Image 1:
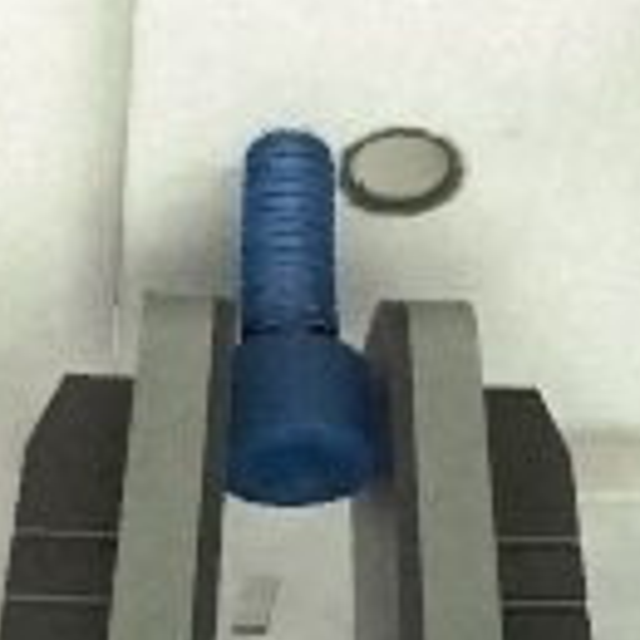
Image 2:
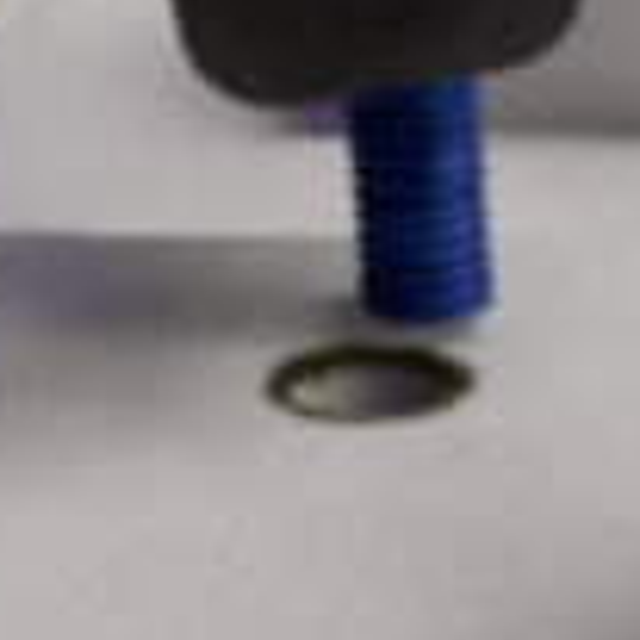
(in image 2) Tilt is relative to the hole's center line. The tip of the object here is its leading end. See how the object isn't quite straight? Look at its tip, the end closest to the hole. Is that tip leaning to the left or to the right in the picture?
Right
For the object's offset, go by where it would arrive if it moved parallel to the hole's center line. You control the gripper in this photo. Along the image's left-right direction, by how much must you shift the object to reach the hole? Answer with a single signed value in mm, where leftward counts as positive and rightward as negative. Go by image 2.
+3.5 mm
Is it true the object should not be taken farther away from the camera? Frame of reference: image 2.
Yes
